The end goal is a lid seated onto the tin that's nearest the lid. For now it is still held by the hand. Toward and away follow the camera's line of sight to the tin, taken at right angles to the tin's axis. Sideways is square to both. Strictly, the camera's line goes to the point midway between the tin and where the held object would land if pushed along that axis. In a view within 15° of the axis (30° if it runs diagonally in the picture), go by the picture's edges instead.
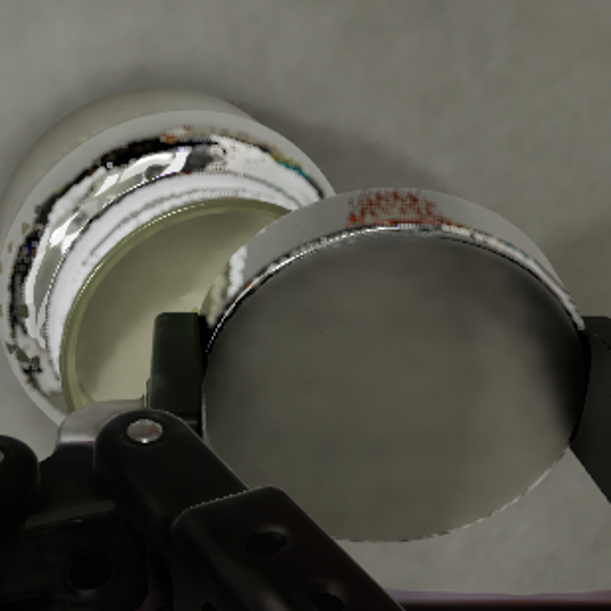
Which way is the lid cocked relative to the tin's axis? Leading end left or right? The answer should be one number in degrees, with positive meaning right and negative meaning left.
17.6
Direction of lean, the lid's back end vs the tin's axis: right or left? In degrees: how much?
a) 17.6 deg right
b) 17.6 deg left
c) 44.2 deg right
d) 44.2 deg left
b
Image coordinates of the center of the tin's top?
(219, 350)
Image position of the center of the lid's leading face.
(379, 352)
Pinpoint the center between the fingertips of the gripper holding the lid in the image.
(374, 350)
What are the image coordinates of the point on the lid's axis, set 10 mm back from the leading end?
(389, 390)
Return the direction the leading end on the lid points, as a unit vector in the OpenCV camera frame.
[0.01, -0.42, 0.91]
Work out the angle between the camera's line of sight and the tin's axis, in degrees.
32.0
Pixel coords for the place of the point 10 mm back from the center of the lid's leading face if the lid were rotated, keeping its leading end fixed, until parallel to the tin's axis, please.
(405, 381)
